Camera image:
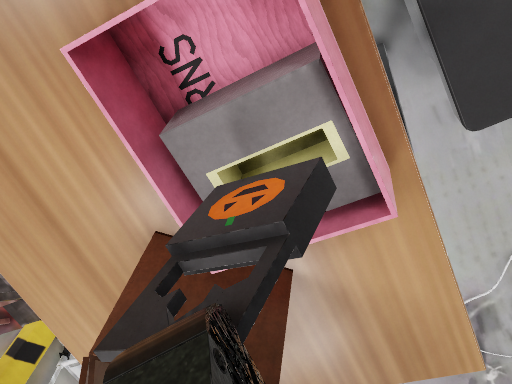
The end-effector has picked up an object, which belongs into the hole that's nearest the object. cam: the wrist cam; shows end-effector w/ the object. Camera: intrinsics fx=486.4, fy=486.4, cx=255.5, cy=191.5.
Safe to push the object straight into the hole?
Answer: No. Swing the object's rear end 14 deg right and 6 deg toward the camera, pivoting on its leading end. Shift the object 1 mm left and 5 mm away from the camera. Then guide it straight in.
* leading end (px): (273, 187)
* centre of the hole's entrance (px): (275, 166)
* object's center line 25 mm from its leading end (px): (253, 215)
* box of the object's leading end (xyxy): [216, 156, 337, 213]
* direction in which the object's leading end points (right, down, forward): [0.39, -0.53, 0.76]
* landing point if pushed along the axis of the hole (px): (279, 159)
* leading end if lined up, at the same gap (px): (268, 194)
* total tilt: 15 deg
